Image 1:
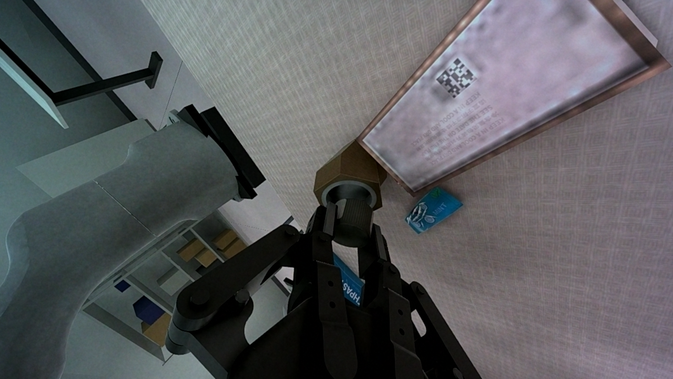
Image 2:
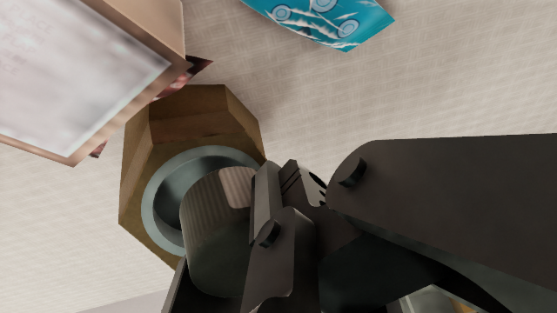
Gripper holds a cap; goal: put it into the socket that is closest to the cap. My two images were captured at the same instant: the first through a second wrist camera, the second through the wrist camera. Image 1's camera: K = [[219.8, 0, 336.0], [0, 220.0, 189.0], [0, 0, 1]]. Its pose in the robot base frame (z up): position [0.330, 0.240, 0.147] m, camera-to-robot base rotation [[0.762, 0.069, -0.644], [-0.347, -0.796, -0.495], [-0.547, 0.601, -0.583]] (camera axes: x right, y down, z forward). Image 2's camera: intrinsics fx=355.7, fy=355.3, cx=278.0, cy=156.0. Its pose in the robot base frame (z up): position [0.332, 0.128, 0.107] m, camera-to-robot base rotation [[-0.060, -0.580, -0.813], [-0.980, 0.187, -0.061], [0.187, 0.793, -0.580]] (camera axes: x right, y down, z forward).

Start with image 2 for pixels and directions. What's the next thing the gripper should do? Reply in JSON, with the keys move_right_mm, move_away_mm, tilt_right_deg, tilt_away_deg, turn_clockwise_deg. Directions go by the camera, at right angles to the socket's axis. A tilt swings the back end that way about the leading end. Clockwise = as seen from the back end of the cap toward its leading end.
{"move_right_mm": -5.7, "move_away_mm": 1.5, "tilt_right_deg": 4, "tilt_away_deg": -10, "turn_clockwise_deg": 0}
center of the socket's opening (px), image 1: (348, 199)
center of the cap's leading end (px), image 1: (353, 211)
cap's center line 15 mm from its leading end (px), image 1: (350, 227)
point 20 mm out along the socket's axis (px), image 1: (348, 221)
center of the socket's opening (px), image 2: (209, 205)
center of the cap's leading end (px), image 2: (229, 205)
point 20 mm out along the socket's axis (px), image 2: (223, 240)
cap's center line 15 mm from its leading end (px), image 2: (241, 239)
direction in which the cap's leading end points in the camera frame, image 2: [-0.33, -0.55, 0.77]
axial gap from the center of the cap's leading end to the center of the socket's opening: 7.3 mm
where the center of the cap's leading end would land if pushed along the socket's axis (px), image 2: (223, 194)
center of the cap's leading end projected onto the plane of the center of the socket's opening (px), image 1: (353, 203)
